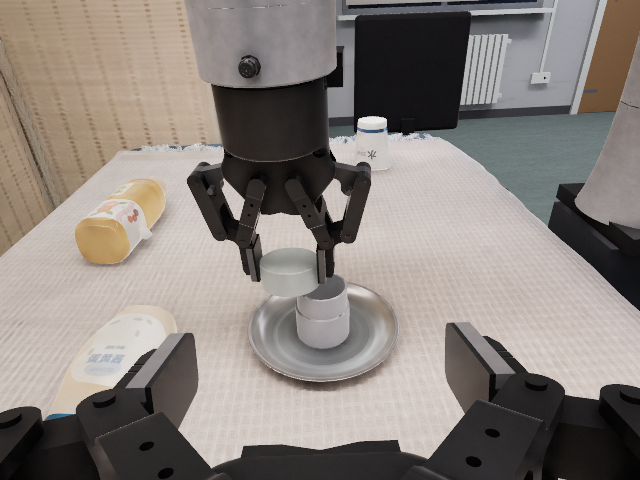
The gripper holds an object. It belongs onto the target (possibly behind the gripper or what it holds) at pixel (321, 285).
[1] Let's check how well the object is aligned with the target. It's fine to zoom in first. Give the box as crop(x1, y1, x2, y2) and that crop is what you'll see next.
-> crop(200, 160, 400, 360)
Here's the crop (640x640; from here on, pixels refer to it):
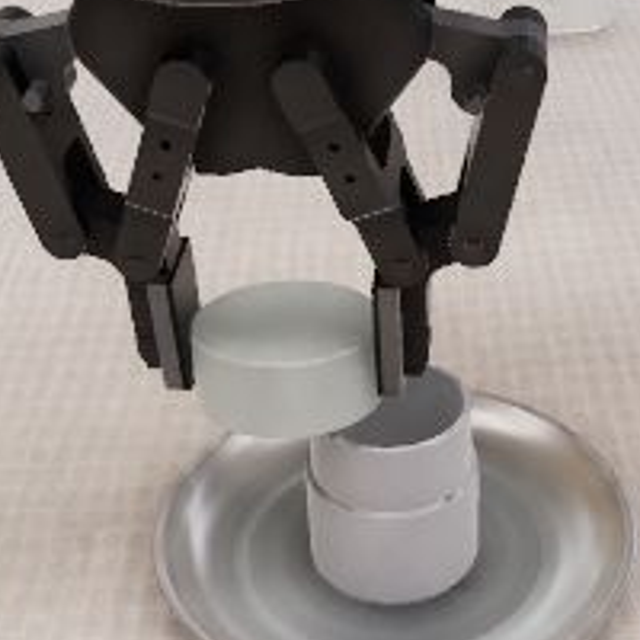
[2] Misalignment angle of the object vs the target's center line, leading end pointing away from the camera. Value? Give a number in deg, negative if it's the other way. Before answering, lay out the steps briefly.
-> If it were straight, the object would be seen about 55° from end-on
It's seen about 61° from end-on
Its upper end leans 61 - 55 = 6° farther from the camera, so its leading end points closer to the camera
Answer: -6
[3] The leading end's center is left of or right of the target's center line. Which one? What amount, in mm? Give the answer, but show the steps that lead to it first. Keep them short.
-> Leading end at (290, 390), target at (389, 401)
Gap along the axis ≈ 4.0 mm
Pushed straight on, it lands at (291, 402)
Its miss has a component of 97.6 px left
Scale that way ≈ 3.63 px/mm
Offset = 97.6 / 3.63 = 26.9 mm
Answer: 26.9 mm left
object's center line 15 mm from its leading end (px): (288, 341)
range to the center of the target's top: 37.6 cm
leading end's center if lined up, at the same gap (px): (389, 389)
